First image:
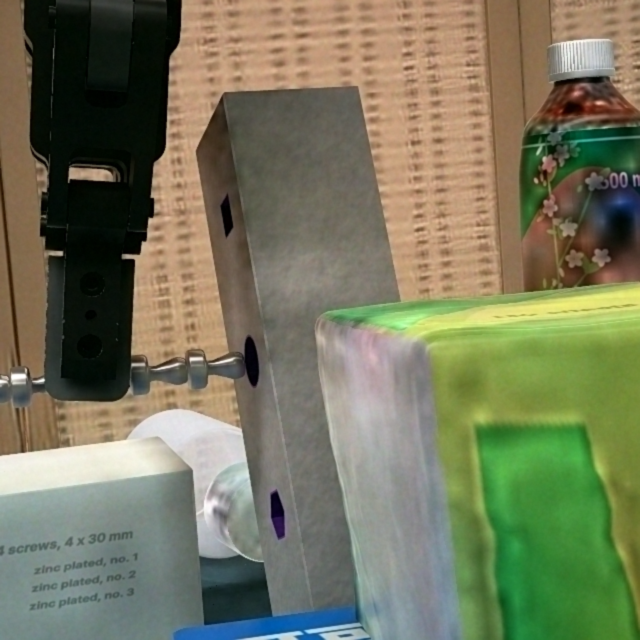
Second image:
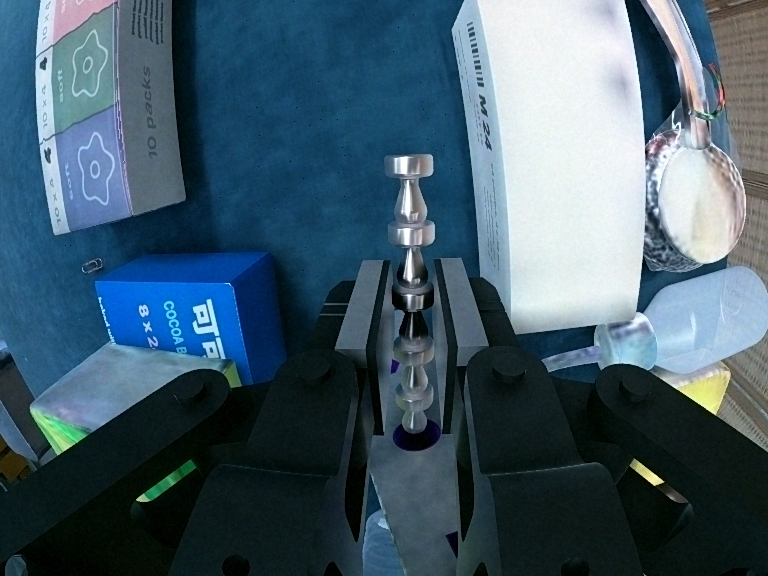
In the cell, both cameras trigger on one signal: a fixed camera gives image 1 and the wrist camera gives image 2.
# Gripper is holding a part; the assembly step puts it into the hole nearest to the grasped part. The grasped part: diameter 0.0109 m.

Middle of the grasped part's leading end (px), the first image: (243, 364)
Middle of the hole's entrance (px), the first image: (251, 361)
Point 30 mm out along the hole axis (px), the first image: (144, 373)
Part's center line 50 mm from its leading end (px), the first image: (60, 382)
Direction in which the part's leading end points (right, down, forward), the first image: [0.97, -0.09, 0.20]
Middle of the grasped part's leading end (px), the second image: (414, 427)
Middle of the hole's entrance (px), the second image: (416, 434)
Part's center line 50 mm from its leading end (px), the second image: (412, 274)
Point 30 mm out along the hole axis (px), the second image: (403, 354)
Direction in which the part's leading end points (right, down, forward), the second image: [0.05, 0.93, 0.36]
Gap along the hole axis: 2.3 mm
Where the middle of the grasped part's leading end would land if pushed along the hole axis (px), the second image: (415, 433)
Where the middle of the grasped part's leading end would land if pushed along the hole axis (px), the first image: (252, 363)
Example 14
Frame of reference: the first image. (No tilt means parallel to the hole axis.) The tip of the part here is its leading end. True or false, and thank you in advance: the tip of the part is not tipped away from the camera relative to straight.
True
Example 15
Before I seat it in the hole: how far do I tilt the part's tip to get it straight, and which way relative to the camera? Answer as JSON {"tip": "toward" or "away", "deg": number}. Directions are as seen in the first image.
{"tip": "away", "deg": 6.3}
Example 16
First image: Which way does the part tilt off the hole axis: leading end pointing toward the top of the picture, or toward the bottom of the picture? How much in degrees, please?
Down, 0.8°
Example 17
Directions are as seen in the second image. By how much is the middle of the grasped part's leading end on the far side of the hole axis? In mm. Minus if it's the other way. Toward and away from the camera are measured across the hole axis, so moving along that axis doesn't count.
0.6
